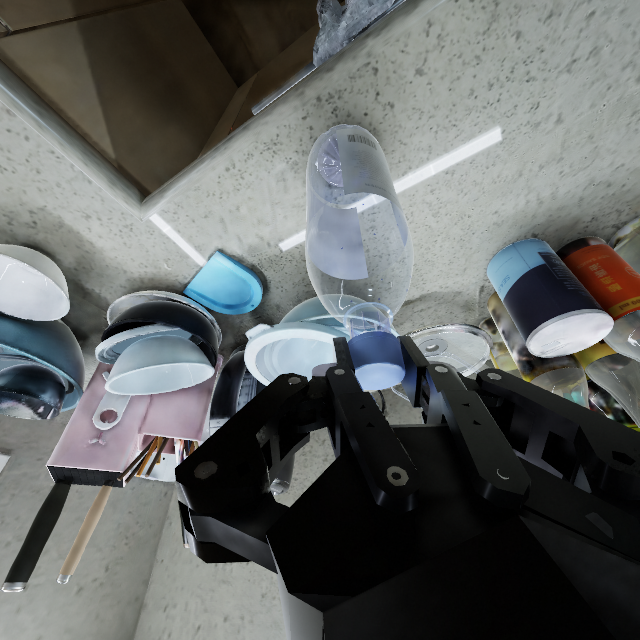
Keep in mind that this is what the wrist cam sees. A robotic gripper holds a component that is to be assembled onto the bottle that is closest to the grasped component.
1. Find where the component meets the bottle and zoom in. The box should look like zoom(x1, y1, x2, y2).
zoom(300, 300, 410, 410)
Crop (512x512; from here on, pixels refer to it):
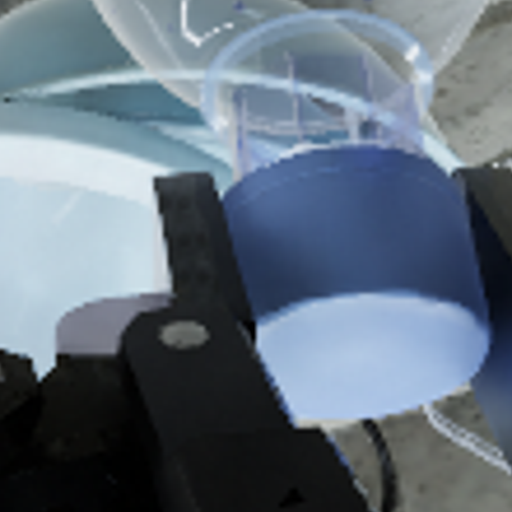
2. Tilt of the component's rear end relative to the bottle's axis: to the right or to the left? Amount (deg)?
0°
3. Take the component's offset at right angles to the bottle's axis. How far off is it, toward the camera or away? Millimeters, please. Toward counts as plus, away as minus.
+5.6 mm
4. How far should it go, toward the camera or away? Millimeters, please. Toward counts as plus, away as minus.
-5.6 mm
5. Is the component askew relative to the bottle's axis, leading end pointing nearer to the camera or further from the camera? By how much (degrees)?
Nearer, 1°
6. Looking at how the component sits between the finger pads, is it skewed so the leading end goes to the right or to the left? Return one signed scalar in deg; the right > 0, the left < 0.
1
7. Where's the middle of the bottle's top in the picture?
(332, 200)
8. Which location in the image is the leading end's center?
(335, 221)
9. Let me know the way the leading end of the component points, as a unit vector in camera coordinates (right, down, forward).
[-0.02, -0.77, 0.64]
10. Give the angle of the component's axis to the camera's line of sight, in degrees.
56°
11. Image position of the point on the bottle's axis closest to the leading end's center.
(339, 248)
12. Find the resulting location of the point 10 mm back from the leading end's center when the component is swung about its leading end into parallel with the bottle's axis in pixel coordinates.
(346, 294)
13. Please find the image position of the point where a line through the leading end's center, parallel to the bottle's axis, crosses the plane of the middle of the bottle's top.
(328, 173)
